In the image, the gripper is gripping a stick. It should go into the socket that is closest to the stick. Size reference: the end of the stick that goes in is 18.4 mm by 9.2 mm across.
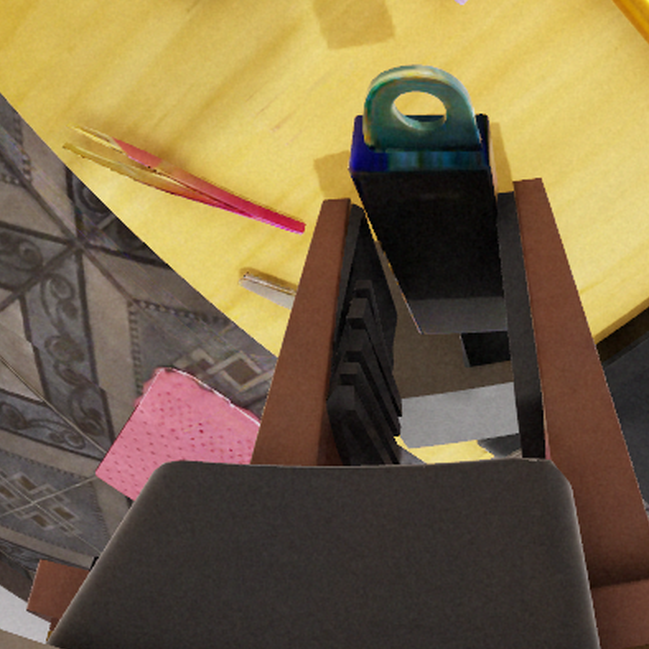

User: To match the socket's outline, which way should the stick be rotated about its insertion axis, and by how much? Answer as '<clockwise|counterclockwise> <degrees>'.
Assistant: counterclockwise 7
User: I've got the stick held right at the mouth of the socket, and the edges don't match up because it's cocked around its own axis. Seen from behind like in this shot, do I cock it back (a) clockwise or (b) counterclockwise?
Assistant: b
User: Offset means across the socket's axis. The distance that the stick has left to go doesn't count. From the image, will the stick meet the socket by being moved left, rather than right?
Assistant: No
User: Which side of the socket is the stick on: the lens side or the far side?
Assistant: the lens side
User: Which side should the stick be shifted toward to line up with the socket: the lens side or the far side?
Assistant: the far side
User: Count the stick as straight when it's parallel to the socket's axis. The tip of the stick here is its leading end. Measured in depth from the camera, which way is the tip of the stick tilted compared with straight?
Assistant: Away from the camera
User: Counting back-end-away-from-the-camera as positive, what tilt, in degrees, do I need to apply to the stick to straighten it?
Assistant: 5 degrees
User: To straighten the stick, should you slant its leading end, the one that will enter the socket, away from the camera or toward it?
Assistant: toward
